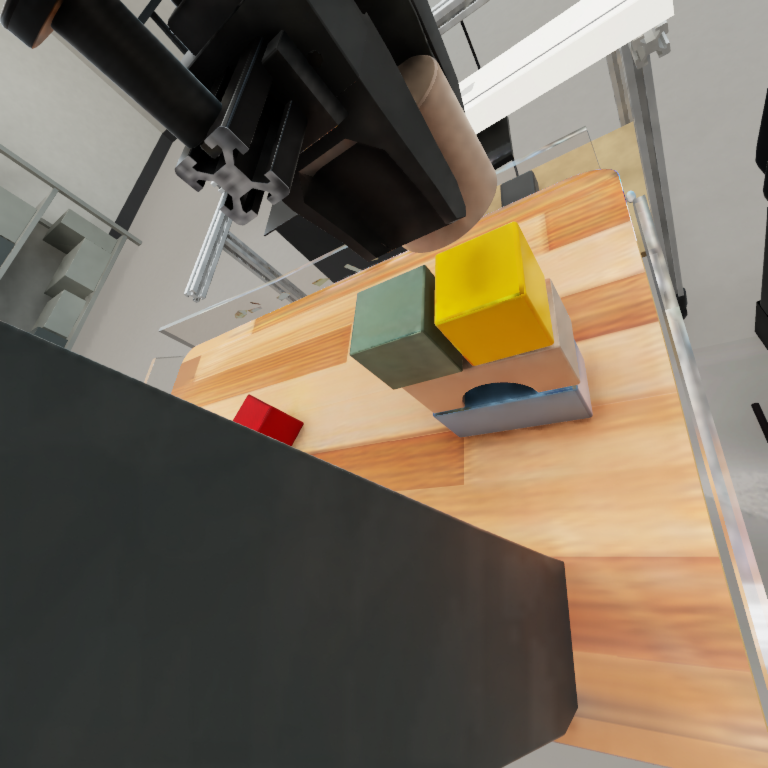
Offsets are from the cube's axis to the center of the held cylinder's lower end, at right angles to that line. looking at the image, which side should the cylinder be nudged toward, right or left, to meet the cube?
left
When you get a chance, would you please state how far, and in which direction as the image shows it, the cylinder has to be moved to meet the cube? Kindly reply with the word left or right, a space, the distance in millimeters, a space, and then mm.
left 3.0 mm
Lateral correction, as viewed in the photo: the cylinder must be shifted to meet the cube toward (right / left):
Left
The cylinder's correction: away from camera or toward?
Away from the camera.
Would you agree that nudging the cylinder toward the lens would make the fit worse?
Yes
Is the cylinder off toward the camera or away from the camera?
toward the camera
